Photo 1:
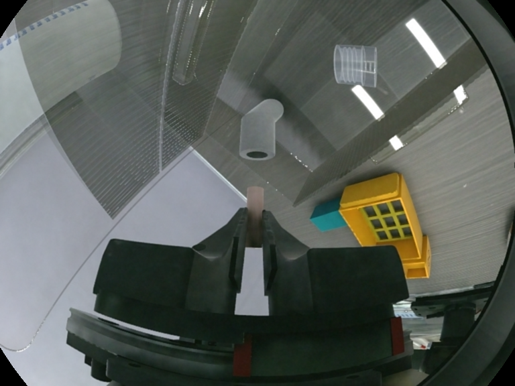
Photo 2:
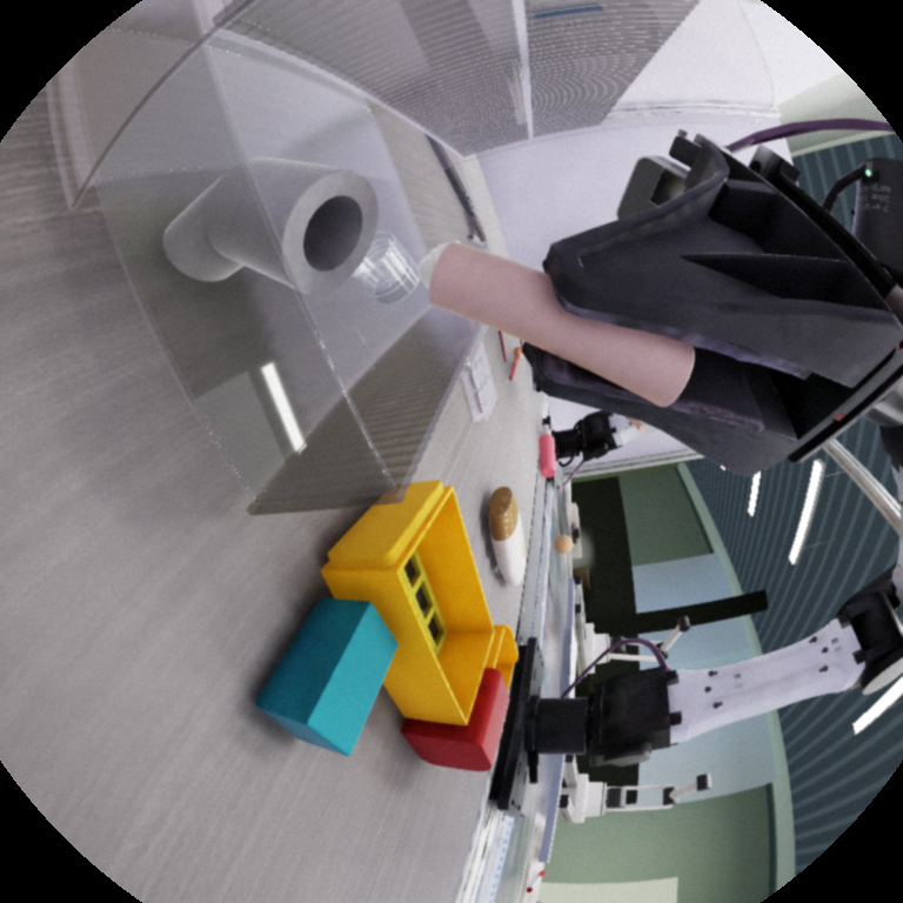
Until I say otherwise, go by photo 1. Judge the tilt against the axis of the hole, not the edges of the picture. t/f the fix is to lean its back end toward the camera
false

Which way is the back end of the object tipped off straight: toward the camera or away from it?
The back end is tipped toward the camera.
